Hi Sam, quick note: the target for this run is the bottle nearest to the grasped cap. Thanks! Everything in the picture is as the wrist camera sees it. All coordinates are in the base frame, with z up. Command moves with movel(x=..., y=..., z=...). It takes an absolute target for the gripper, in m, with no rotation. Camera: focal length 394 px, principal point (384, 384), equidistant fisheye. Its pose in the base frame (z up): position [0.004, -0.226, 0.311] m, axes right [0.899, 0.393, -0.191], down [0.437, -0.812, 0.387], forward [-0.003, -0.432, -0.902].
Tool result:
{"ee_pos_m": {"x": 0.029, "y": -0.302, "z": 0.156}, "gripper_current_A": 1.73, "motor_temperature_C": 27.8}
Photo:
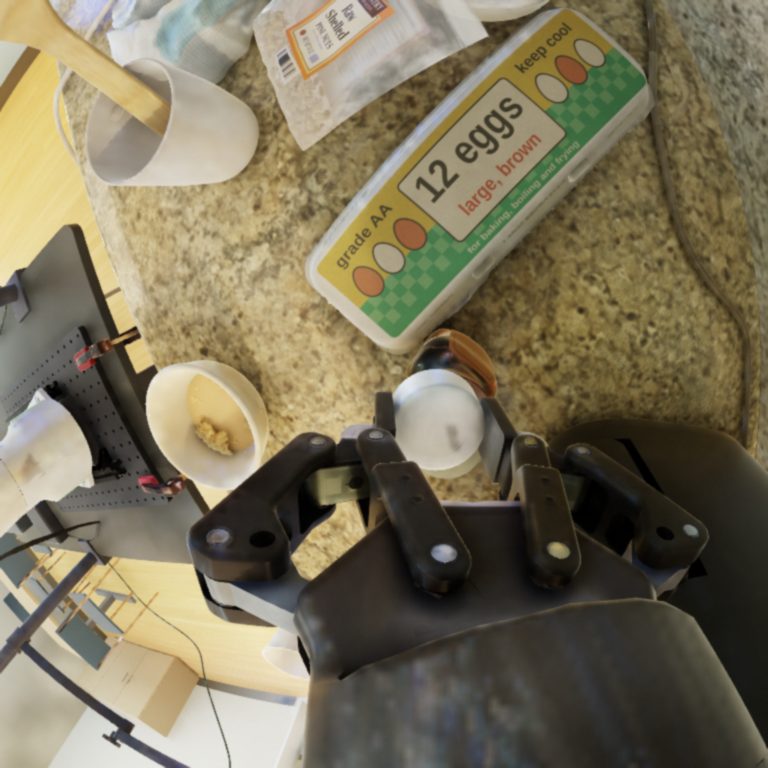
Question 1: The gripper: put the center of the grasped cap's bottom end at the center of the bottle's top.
movel(x=0.044, y=-0.321, z=0.150)
